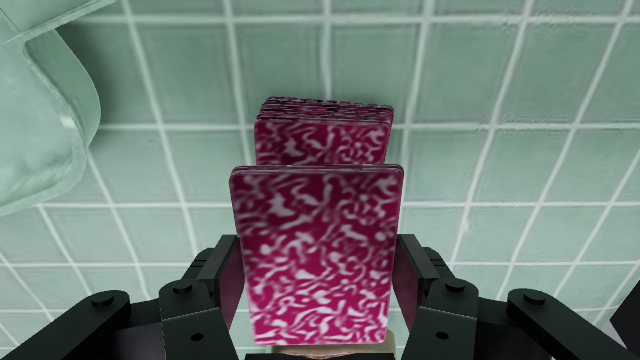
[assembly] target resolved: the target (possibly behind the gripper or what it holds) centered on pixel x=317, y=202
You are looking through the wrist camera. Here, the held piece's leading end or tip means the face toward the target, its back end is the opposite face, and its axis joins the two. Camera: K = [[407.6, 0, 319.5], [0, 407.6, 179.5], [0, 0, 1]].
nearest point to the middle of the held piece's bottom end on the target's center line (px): (318, 277)
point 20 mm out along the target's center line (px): (318, 232)
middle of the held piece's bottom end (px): (318, 265)
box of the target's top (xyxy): [252, 119, 391, 264]

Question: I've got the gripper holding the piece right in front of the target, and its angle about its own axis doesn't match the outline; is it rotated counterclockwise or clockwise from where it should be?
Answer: It's rotated 3° counterclockwise from where it should be.

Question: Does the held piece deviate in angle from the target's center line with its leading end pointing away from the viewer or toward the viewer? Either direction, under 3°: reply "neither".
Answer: away
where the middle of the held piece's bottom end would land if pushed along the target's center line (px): (318, 190)

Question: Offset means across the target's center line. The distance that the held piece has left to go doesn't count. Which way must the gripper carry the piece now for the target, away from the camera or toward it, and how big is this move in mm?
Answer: Away from the camera, 7 mm.
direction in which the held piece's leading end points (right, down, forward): [-0.01, -0.53, 0.85]
